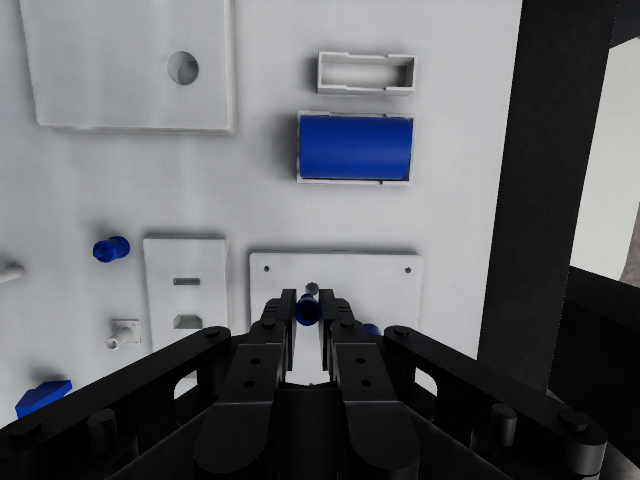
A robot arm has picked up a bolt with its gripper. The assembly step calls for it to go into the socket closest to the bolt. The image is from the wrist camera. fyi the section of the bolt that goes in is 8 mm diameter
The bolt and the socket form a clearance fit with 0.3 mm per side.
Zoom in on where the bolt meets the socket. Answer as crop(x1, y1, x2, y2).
crop(260, 270, 360, 370)
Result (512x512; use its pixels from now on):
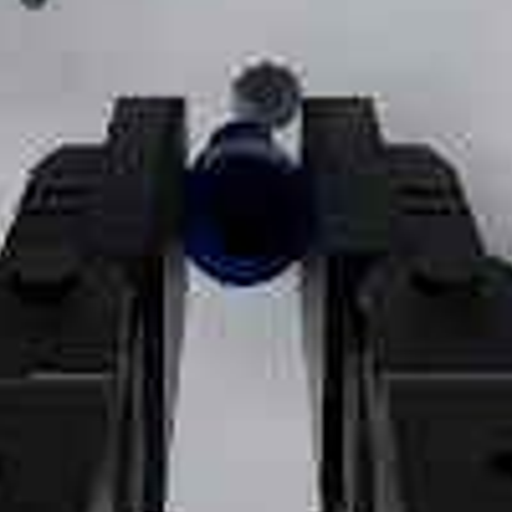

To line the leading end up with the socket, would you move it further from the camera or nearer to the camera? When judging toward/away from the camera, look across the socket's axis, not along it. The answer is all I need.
Further

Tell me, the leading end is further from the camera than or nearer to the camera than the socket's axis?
Nearer

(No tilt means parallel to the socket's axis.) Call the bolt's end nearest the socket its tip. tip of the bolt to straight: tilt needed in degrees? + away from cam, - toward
-10°

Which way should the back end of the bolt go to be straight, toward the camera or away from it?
Away from the camera, by 10°.

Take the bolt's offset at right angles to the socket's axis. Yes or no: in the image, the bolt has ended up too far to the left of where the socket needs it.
Yes

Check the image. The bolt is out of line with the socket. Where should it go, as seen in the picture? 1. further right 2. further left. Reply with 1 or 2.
1

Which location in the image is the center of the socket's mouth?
[265, 98]

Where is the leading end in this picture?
[240, 155]

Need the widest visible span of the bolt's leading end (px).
74 px

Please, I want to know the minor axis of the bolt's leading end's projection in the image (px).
72 px

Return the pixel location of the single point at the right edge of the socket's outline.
[301, 98]

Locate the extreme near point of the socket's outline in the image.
[266, 64]

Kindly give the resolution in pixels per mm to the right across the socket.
8.0

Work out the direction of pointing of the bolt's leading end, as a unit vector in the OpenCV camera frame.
[-0.05, -0.02, 1.00]

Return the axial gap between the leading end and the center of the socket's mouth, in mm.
22.9 mm

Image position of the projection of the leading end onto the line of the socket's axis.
[266, 169]

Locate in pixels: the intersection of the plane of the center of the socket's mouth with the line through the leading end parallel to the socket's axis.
[243, 86]
